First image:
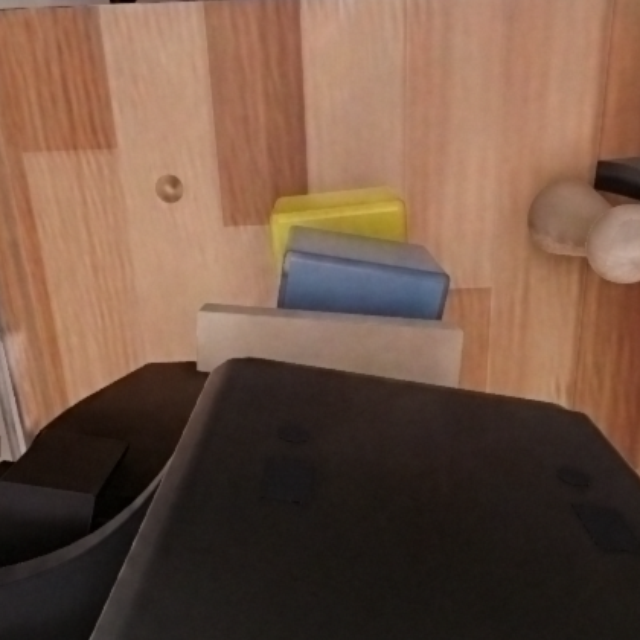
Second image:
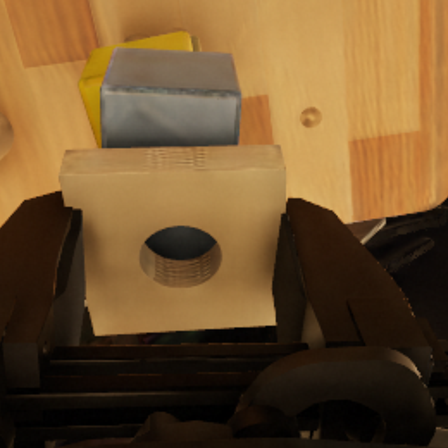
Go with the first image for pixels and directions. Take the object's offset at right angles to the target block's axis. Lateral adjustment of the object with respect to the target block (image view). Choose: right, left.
Right

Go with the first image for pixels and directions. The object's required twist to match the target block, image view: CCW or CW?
CW

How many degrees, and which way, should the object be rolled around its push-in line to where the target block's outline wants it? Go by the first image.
6° clockwise.

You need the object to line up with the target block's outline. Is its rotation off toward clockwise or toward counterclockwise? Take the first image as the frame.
It's off toward counterclockwise.

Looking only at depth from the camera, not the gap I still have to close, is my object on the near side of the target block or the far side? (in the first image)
It's on the near side.

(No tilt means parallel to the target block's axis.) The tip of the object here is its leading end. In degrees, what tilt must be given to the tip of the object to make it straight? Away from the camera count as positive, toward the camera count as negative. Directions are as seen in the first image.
-7°

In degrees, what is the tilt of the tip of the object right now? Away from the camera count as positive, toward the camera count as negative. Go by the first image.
+7°

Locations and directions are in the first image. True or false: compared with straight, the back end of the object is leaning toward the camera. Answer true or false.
true
